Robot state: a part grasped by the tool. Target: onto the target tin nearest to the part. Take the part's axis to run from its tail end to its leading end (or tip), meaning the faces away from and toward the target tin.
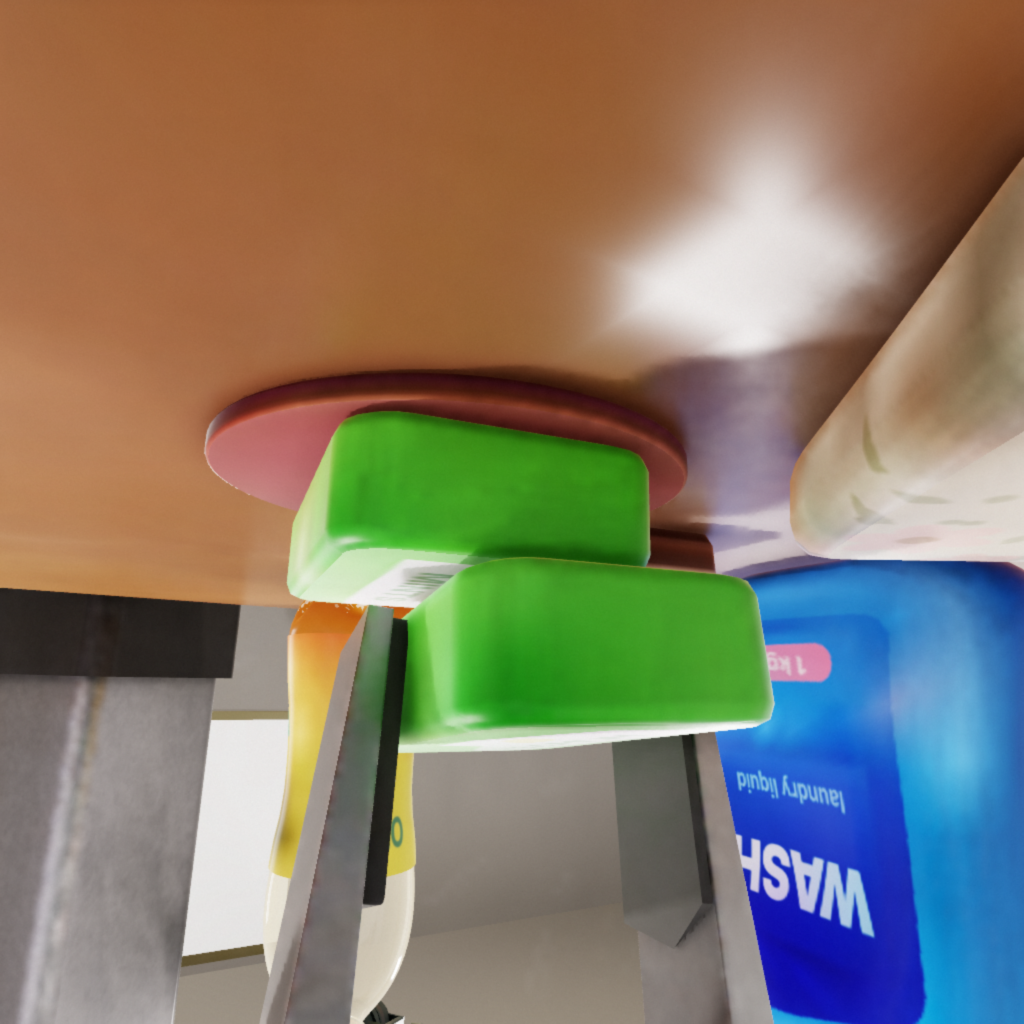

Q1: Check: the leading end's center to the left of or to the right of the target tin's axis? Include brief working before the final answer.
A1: Leading end at (519,623), target tin at (437,589)
Gap along the axis ≈ 6.5 mm
Pushed straight on, it lands at (519,589)
Its miss has a component of 82.4 px to the right
Scale that way ≈ 5.12 px/mm
Offset = 82.4 / 5.12 = 16.1 mm
Final answer: right
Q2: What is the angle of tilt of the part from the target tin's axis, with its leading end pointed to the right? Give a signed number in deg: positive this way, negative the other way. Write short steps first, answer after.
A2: Leading end at (519,623)
20 mm back along its center line: (523,733)
If it were straight, that would be at (516,733)
The difference has a component of 5.8 px to the right
At about 5.45 px/mm, that's 5.8 / 5.45 = 1.1 mm
Its tail end leans asin(1.1 / 20) = 3° that way, so its leading end points to the left
Final answer: -3
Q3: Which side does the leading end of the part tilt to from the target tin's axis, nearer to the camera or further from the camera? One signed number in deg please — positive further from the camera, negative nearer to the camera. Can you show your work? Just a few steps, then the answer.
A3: Leading end at (519,623)
20 mm back along its center line: (523,733)
If it were straight, that would be at (516,733)
The difference has a component of 1.3 px nearer to the camera
At about 0.54 px/mm, that's 1.3 / 0.54 = 2.4 mm
Its tail end leans asin(2.4 / 20) = 7° that way, so its leading end points further from the camera
Final answer: 7
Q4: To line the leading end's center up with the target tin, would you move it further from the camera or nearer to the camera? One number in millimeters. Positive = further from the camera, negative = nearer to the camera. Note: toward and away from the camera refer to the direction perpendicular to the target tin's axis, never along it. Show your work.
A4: Leading end at (519,623), target tin at (437,589)
Gap along the axis ≈ 6.5 mm
Pushed straight on, it lands at (519,589)
Its miss has a component of 2.3 px nearer to the camera
Scale that way ≈ 0.64 px/mm
Offset = 2.3 / 0.64 = 3.6 mm
Final answer: 3.6
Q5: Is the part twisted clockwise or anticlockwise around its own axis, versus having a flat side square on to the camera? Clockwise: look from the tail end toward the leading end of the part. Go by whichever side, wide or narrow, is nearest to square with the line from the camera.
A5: clockwise
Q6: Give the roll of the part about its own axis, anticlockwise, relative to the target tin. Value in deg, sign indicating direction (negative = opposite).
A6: -1
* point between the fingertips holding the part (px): (522,663)
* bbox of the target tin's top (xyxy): [284, 539, 671, 613]
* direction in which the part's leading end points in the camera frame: [-0.03, -0.94, 0.35]
